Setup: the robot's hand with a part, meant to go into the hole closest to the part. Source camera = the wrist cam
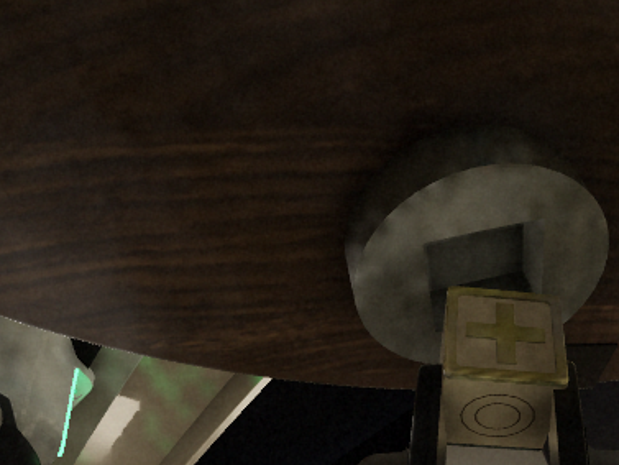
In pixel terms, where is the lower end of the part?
(496, 329)
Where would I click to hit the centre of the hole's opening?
(487, 278)
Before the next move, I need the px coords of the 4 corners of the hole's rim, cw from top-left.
(422, 243), (544, 218), (541, 308), (435, 333)
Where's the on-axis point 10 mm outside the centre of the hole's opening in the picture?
(497, 303)
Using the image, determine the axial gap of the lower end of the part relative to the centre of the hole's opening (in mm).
9.5 mm
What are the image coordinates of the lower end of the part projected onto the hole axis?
(497, 302)
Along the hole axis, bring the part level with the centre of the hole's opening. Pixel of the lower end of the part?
(486, 305)
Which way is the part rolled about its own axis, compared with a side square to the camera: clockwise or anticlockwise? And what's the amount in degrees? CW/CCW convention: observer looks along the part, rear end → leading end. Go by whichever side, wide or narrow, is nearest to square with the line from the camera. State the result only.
clockwise, 8.8°
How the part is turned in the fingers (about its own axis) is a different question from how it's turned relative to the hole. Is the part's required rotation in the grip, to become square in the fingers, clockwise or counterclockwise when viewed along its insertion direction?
Counterclockwise
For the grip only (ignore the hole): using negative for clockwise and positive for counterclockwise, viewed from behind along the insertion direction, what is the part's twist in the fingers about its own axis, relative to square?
-8.3°
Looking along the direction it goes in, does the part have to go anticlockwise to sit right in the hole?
Yes
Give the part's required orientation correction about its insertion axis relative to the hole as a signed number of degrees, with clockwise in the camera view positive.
-9.3°
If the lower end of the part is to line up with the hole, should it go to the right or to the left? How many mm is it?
right, 3.1 mm
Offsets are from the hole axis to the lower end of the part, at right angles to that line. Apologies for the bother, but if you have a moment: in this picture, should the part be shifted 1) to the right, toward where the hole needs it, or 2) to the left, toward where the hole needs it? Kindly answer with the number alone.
1
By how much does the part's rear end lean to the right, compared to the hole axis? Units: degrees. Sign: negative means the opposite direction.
-15.4
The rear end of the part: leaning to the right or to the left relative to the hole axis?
left
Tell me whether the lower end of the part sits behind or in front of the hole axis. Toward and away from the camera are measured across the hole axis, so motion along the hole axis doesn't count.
behind
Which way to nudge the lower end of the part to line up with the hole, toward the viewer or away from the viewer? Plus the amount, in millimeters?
toward, 10.1 mm
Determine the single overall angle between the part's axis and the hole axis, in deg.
15.9°
